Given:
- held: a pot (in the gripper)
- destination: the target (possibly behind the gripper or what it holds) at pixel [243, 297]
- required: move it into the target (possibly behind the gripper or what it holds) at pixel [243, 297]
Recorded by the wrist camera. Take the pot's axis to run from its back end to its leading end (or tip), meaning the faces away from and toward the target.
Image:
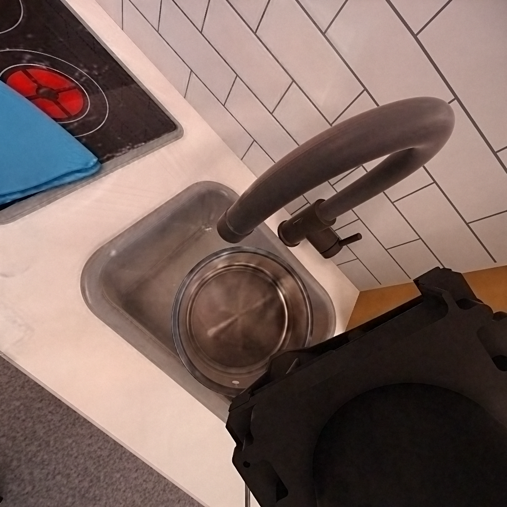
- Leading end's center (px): (239, 316)
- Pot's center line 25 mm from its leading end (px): (246, 314)
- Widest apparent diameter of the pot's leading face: 108 px
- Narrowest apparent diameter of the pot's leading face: 102 px
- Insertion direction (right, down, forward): [-0.48, 0.30, 0.82]
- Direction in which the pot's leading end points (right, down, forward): [-0.25, 0.29, 0.92]
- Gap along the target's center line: 37.4 mm
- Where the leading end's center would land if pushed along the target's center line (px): (222, 318)

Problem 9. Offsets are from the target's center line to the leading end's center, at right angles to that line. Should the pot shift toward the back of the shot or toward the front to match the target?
Toward the back

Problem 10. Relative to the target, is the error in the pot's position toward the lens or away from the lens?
Toward the lens

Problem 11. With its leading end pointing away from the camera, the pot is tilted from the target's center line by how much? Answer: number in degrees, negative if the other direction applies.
15

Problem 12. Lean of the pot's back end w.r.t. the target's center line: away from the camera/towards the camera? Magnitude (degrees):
Towards, 15°
